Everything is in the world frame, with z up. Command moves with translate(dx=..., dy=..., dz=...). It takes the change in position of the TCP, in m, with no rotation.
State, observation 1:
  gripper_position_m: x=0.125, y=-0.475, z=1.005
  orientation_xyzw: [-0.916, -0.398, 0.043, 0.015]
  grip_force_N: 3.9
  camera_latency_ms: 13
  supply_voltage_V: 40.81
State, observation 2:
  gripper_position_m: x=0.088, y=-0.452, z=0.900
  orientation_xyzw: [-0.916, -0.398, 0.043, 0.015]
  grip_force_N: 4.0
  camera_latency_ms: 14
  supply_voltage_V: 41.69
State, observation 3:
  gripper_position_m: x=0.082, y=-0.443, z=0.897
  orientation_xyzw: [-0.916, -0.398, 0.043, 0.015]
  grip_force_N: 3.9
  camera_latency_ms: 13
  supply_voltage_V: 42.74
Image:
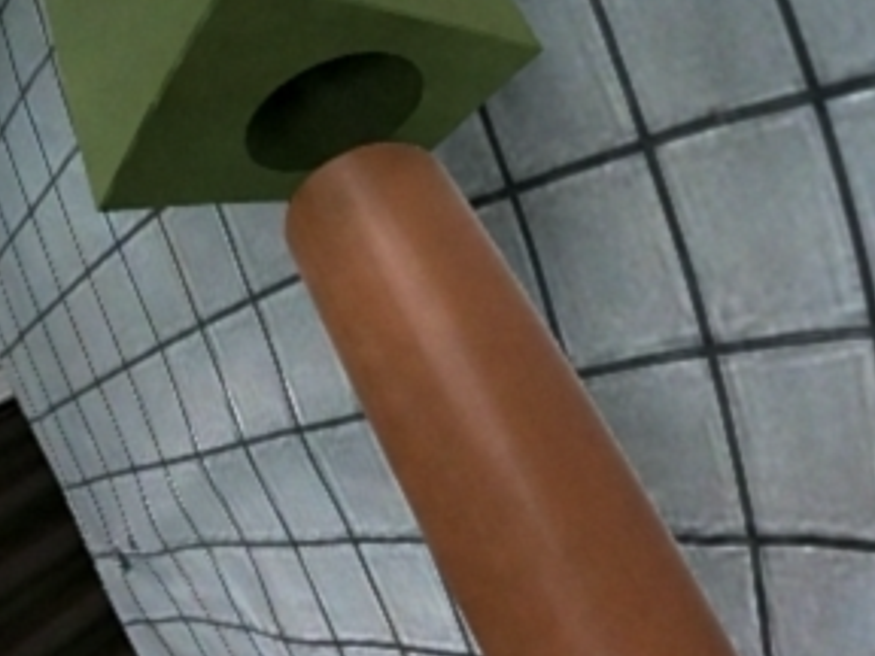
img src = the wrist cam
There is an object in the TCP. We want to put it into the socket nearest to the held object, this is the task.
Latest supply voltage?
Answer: 42.74 V

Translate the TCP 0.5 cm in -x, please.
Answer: translate(dx=-0.005, dy=0.000, dz=0.000)

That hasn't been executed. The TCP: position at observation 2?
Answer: x=0.088, y=-0.452, z=0.900
